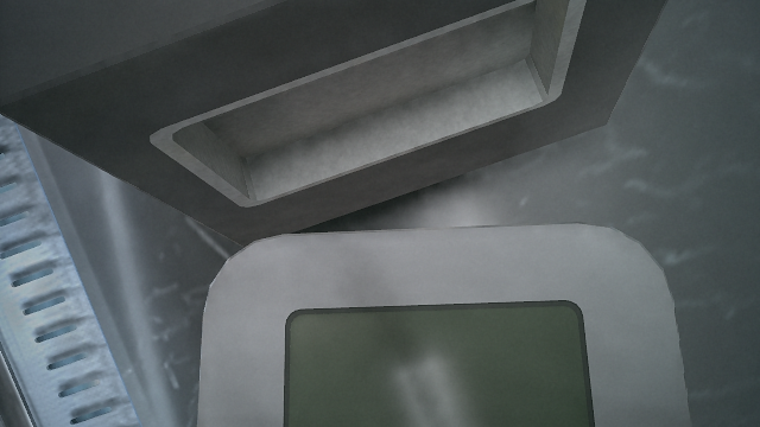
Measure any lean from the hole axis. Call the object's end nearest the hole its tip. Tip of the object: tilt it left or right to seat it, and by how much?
Left by 16°
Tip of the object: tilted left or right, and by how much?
Right by 16°
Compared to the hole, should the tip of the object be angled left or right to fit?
Left.
